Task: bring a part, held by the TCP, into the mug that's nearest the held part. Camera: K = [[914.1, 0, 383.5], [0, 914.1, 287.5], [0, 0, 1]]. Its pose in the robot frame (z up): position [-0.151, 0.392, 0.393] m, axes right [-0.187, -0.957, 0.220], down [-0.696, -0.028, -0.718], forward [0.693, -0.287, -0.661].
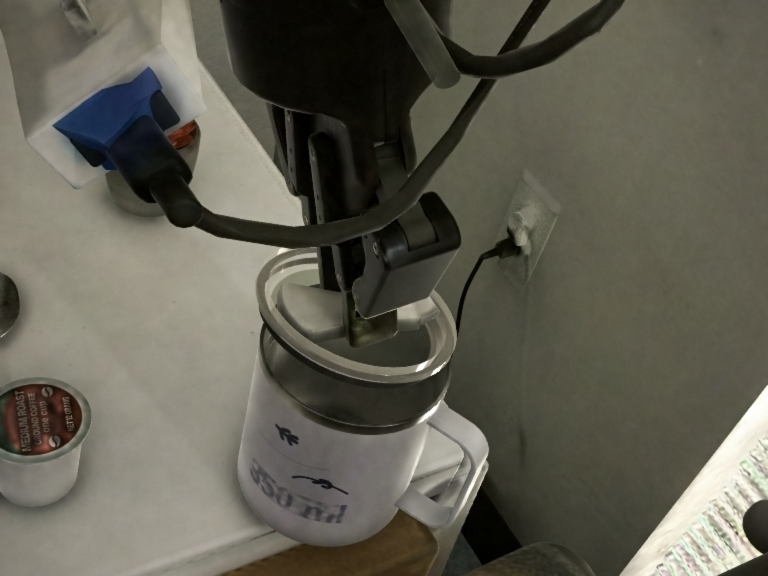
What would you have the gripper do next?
Tilt the part's tail end 6° left and 8° towards the camera, pivoting on its bottom. Shift the part 6 mm right and 3 mm away from the camera. Then slide it straight in.

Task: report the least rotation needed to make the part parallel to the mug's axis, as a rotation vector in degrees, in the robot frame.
[-8, -6, 0]

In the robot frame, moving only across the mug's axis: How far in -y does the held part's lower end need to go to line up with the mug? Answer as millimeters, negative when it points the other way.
7

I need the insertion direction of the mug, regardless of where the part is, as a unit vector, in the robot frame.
[0.00, 0.00, -1.00]

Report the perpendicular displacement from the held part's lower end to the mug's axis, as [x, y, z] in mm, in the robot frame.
[0.9, -6.6, 0.0]

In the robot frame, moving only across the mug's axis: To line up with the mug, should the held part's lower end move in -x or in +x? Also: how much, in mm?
+x, 1 mm
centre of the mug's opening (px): (357, 348)
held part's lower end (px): (351, 321)
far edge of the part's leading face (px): (365, 272)
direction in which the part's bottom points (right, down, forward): [-0.34, 0.77, 0.54]
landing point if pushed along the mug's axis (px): (343, 350)
